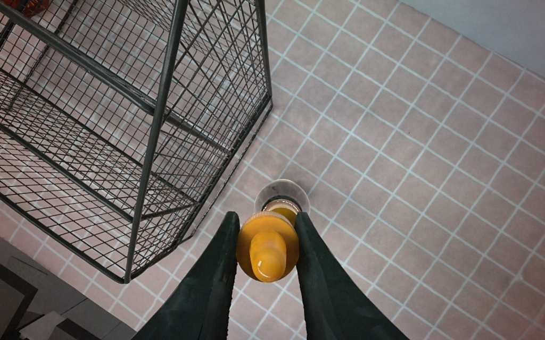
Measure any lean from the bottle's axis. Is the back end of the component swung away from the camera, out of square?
No
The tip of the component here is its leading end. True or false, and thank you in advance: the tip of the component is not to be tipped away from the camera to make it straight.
True
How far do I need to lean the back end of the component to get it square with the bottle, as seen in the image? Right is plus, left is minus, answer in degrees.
-4°
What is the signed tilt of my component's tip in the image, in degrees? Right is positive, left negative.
-4°
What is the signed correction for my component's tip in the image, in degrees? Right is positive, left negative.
4°
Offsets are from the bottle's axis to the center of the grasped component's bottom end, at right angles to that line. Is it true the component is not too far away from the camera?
No
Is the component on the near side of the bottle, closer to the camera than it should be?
No
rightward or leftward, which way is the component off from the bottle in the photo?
leftward
